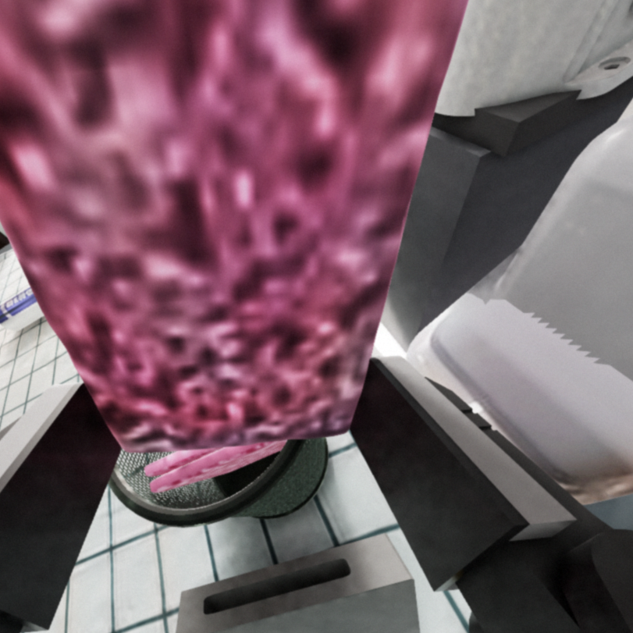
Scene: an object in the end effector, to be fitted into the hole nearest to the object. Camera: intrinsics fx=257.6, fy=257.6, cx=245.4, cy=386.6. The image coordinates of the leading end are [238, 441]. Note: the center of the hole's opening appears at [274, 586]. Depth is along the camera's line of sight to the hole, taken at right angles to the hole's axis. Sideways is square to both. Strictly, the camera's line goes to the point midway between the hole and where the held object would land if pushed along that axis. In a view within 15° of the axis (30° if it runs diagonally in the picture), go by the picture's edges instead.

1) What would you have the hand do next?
Tilt the object's back end 10.1 deg left and 16.0 deg away from the camera, pivoting on its leading end. Roll it 2.7 deg counterclockwise, as seen from its back end. Shift the object 10.4 mm left and 6.3 mm away from the camera. Then guide it straight in.
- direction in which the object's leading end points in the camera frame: [0.07, 0.80, 0.60]
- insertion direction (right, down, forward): [0.33, 0.85, 0.42]
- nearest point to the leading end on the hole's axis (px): [198, 448]
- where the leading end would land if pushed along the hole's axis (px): [304, 586]
